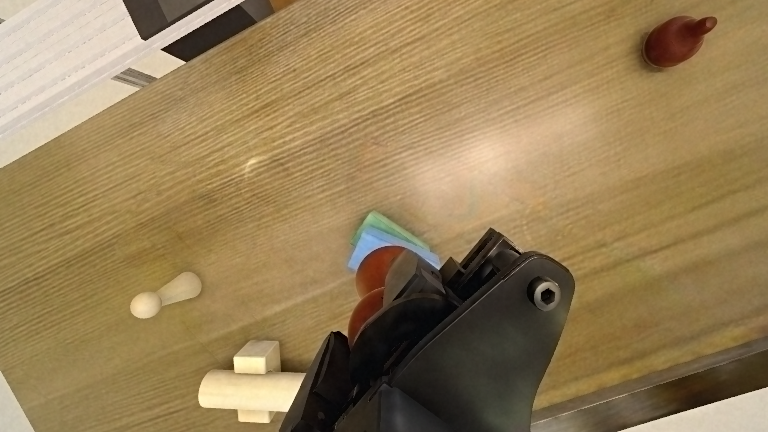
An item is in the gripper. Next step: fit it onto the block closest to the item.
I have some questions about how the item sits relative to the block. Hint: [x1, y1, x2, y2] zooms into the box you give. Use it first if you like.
[300, 180, 500, 380]
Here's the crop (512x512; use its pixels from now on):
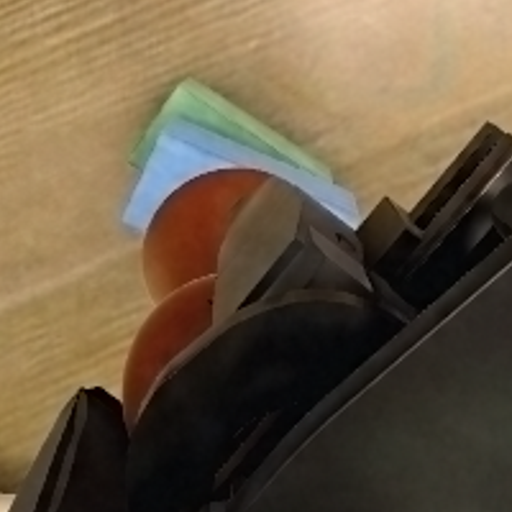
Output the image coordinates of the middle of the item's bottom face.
(237, 259)
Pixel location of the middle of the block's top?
(238, 221)
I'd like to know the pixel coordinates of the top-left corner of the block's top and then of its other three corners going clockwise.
(156, 129), (363, 217), (319, 313), (117, 225)
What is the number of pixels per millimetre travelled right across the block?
3.7
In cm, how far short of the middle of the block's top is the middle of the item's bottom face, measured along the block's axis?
5.29 cm
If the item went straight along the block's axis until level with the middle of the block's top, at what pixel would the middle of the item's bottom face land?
(251, 198)
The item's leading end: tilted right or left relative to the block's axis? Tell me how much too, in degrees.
4 deg left
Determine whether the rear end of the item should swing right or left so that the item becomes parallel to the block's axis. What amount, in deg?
4 deg left
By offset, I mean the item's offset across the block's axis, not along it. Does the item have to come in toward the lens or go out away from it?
out
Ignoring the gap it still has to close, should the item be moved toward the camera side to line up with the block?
No
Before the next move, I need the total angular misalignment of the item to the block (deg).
4
